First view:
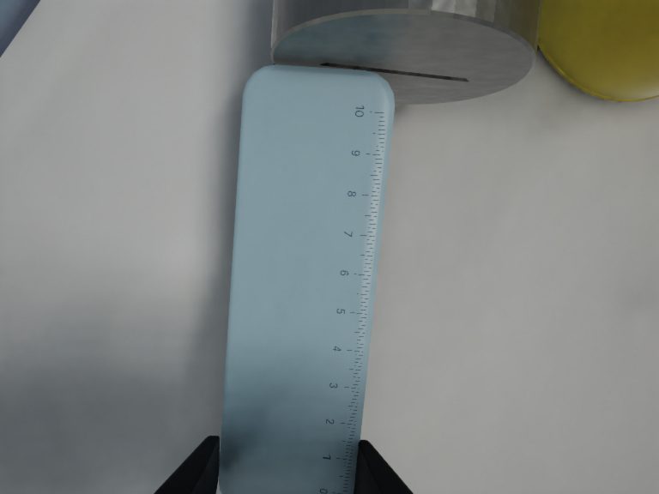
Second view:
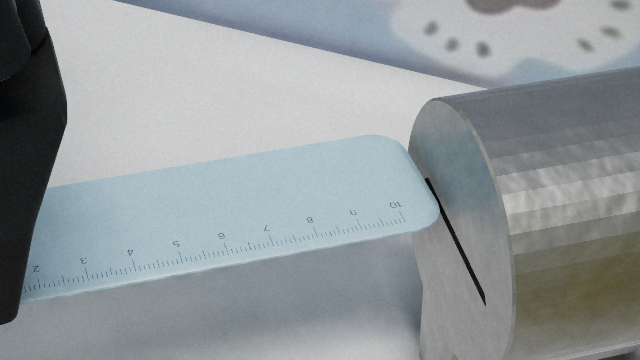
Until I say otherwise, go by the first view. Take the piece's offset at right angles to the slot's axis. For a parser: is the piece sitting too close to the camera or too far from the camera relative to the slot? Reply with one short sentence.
It is too close to the camera.
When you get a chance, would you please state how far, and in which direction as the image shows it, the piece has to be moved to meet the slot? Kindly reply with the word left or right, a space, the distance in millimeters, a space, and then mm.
right 18.9 mm
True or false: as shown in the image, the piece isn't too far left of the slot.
False
